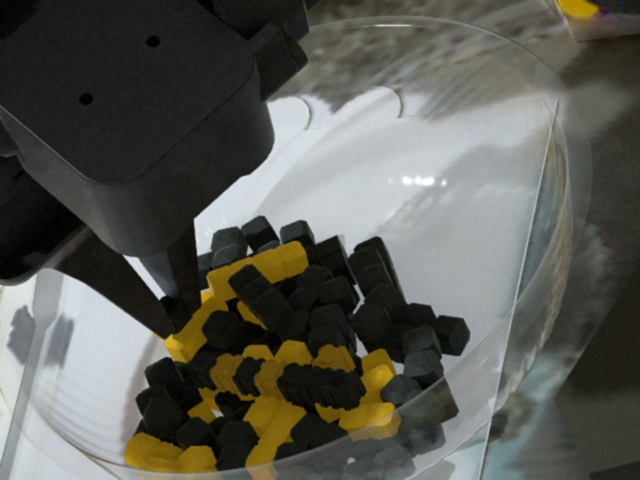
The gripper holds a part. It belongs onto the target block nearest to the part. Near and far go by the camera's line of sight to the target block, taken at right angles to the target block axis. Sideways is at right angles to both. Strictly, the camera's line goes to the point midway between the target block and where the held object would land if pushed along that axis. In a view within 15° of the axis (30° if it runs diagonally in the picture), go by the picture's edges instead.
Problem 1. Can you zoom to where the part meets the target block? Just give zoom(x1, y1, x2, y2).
zoom(110, 250, 260, 400)
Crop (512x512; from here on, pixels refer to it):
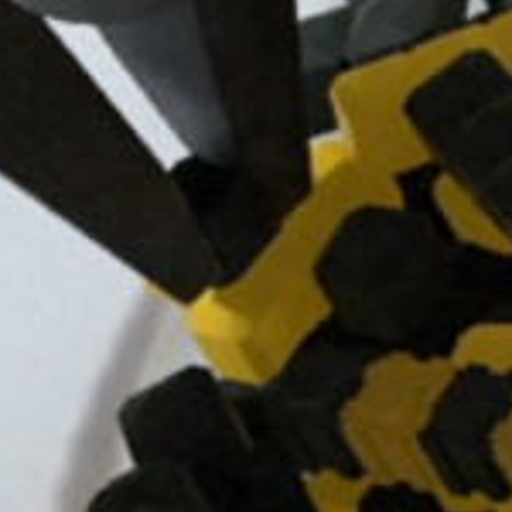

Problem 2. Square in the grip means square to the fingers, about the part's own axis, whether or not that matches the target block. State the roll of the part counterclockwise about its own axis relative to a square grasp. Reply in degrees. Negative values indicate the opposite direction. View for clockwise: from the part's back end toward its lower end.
12

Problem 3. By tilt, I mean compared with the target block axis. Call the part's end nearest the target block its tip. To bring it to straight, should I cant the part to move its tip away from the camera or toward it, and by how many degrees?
Tip away from the camera, 8°

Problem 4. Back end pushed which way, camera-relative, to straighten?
Toward the camera.

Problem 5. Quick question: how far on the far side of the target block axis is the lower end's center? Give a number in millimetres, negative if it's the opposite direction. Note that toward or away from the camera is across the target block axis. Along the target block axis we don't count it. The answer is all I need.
-2.4

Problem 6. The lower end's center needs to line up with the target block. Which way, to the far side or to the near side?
Far side

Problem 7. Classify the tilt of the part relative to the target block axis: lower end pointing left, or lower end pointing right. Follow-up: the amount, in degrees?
2° right
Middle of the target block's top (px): (276, 232)
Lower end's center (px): (227, 248)
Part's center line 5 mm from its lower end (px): (197, 204)
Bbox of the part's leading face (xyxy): [162, 205, 292, 292]
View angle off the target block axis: 50°
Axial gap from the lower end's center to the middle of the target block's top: 3.3 mm
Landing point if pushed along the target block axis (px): (244, 274)
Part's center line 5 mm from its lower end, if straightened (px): (201, 208)
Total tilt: 8°
